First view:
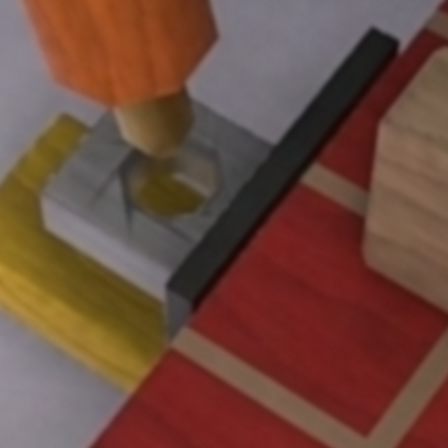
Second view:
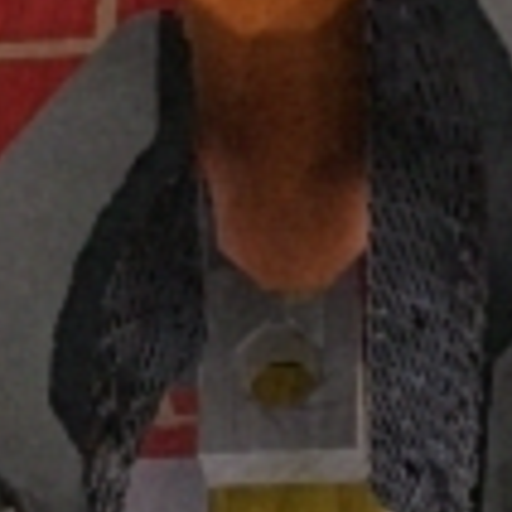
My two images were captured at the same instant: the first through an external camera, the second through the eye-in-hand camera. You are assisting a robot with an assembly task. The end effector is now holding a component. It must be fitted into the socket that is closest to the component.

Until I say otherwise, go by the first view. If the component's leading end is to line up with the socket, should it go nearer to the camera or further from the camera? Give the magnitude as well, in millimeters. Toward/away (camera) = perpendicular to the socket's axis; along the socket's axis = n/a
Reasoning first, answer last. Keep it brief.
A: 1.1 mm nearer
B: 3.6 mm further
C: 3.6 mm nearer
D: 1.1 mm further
The first view: leading end at (165, 143), socket at (170, 176)
The second view: leading end at (298, 288), socket at (278, 366)
Let g be the gap along the axis, d the offset away from the first view's camera, and s the offset to the right in the first view
s ≈ -0.4 mm
In the first view it looks 2.8 mm out along the axis: 0.5 g + 0.86 d = 2.8
In the second view it looks 6.6 mm out along the axis: 0.47 g - 0.38 d + 0.8 s = 6.6
Solving: g = 11.8 mm, d = -3.6 mm
Answer: B

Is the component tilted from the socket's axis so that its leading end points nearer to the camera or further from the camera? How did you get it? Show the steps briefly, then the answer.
Leading end at (165, 143)
10 mm back along its center line: (143, 76)
If it were straight, that would be at (162, 78)
The difference has a component of 3.4 px further from the camera
At about 10.58 px/mm, that's 3.4 / 10.58 = 0.3 mm
Its rear end leans asin(0.3 / 10) = 2° that way, so its leading end points nearer to the camera
Answer: nearer
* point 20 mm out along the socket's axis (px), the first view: (166, 52)
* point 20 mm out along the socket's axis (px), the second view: (256, 261)
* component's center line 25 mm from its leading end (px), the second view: (290, 172)
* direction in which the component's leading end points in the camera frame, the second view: [0.05, 0.61, 0.79]
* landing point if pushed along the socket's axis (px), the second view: (309, 348)
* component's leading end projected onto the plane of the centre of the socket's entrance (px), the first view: (167, 211)
